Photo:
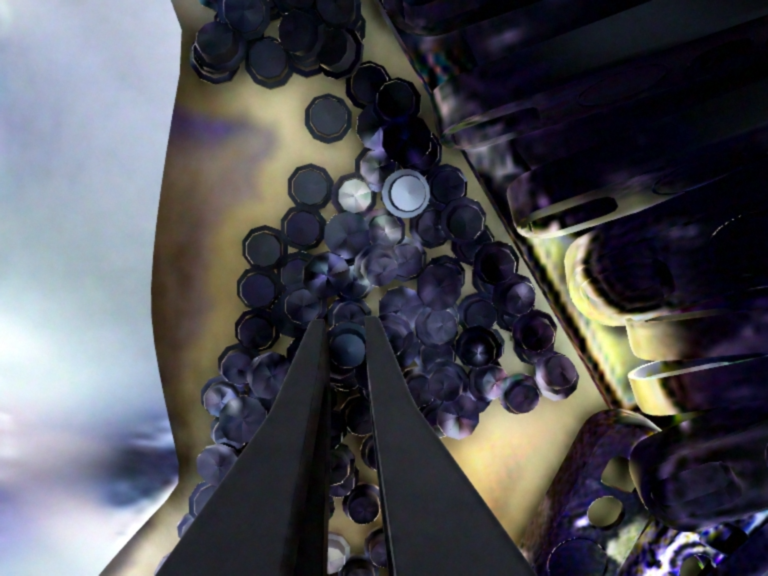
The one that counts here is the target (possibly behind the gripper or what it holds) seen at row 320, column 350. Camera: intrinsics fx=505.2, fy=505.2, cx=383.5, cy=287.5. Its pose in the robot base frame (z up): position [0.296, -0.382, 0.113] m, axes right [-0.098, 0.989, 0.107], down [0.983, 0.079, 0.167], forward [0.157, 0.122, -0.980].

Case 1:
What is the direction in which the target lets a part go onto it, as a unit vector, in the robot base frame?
[0.00, 0.00, -1.00]

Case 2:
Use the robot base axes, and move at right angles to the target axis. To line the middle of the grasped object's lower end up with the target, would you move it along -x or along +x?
-x

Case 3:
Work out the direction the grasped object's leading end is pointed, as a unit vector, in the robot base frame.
[-0.06, 0.05, -1.00]

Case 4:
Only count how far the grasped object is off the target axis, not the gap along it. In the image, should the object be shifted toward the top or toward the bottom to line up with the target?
Toward the top

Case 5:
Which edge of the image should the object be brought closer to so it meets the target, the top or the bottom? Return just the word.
top

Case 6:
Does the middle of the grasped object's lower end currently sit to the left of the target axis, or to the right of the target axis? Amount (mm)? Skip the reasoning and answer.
0.9 mm left

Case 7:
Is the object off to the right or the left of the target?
It's off to the left.
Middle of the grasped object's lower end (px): (348, 344)
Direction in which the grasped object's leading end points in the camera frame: [-0.05, -0.22, 0.97]

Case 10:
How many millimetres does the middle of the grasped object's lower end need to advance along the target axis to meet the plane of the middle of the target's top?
Hard to tell when looking along the axis: roughly 0 to 13 mm. A look from the side would help.
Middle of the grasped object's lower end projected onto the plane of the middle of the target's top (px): (347, 336)
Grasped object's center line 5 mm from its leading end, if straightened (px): (348, 349)
